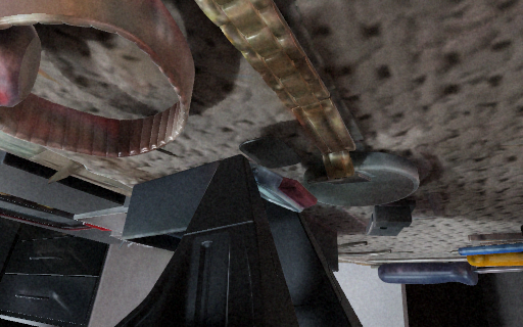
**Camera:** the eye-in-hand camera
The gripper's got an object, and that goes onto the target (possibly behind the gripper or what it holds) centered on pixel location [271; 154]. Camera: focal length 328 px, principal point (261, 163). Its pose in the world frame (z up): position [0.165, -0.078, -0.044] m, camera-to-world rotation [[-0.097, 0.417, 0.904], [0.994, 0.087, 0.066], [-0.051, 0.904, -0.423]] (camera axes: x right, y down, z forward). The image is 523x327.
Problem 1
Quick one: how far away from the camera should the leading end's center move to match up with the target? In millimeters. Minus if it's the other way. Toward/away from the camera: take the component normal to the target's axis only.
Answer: 7.6

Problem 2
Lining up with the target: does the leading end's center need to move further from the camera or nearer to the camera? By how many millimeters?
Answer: 7.6 mm further
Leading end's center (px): (272, 177)
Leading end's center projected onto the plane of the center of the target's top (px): (273, 147)
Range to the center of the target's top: 15.4 cm
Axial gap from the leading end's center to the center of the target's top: 14.8 mm

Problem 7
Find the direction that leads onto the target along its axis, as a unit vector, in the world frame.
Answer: [0.00, 0.00, -1.00]

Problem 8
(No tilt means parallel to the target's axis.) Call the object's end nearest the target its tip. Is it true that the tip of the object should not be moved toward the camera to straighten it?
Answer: Yes

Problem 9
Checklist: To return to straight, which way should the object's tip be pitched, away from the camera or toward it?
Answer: The tip should be pitched 12° away from the camera.

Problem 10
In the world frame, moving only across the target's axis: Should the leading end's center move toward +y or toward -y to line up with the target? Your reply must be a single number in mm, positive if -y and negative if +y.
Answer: -0.1

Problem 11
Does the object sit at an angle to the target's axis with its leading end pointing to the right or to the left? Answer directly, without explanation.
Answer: Right

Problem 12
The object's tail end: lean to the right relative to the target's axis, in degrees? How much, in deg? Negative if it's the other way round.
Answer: -24

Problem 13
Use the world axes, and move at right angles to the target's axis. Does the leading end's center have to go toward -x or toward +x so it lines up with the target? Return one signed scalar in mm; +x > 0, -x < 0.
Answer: 7.7
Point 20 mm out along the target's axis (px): (269, 195)

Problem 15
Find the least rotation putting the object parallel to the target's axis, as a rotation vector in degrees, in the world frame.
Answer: [-23, -13, 0]
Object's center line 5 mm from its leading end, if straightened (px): (271, 188)

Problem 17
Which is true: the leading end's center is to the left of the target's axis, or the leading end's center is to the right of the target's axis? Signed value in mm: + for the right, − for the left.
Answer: 0.7
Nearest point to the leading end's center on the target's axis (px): (270, 184)
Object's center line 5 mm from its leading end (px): (266, 188)

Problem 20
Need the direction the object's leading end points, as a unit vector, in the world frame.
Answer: [-0.23, 0.38, -0.90]
